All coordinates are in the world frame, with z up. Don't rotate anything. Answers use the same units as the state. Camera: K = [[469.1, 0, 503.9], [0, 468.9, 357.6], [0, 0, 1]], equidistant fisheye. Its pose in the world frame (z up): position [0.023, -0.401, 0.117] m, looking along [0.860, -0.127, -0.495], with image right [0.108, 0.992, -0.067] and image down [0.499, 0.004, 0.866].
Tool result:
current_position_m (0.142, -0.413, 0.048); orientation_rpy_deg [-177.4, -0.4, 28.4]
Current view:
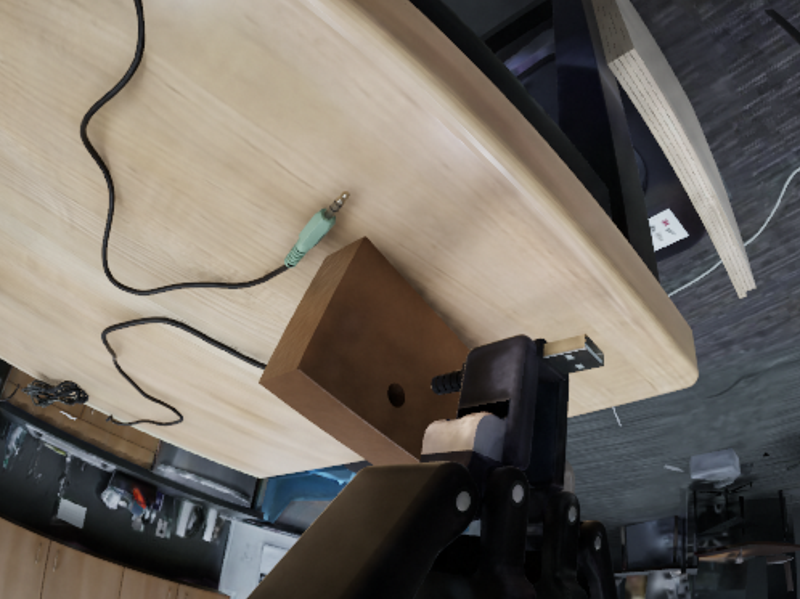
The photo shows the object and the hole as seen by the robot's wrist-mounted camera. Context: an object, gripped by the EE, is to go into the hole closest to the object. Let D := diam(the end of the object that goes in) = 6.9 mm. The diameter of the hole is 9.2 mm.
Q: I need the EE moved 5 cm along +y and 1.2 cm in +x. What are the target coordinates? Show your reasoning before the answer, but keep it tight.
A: Now at (0.142, -0.413, 0.048)
Move by (0.012, 0.050, 0.000)
x: 0.142 + 0.012 = 0.154
y: -0.413 + 0.050 = -0.363
z: 0.048 + 0.000 = 0.048
Final answer: (0.154, -0.363, 0.048)
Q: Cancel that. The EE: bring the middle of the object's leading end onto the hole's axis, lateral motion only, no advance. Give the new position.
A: (0.144, -0.412, 0.047)
